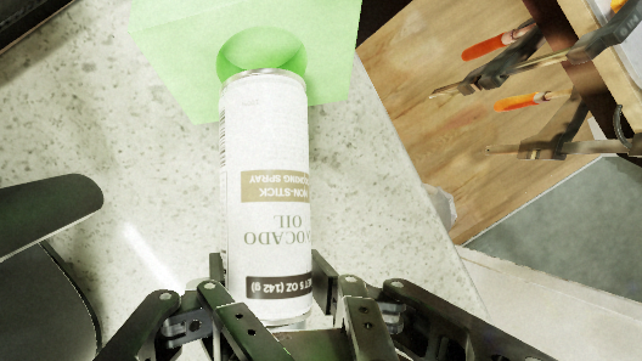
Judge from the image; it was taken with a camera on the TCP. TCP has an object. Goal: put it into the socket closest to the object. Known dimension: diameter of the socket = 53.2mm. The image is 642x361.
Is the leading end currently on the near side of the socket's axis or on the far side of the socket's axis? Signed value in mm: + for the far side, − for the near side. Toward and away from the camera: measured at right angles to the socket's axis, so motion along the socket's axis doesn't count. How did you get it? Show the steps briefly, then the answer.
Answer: Leading end at (261, 91), socket at (260, 68)
Gap along the axis ≈ 11.1 mm
Pushed straight in, it lands at (261, 76)
Its miss has a component of 8.1 px to the far side
Scale that way ≈ 1.29 px/mm
Offset = 8.1 / 1.29 = 6.3 mm
Answer: 6.3
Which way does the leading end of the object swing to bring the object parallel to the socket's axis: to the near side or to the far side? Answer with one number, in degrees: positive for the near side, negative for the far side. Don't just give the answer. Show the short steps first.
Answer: If it were straight, the object would be seen about 49° from end-on
It's seen about 64° from end-on
Its rear end leans 64 - 49 = 15° to the far side, so its leading end points to the near side
Answer: -15
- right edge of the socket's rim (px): (307, 64)
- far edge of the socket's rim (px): (261, 99)
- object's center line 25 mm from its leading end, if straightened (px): (262, 127)
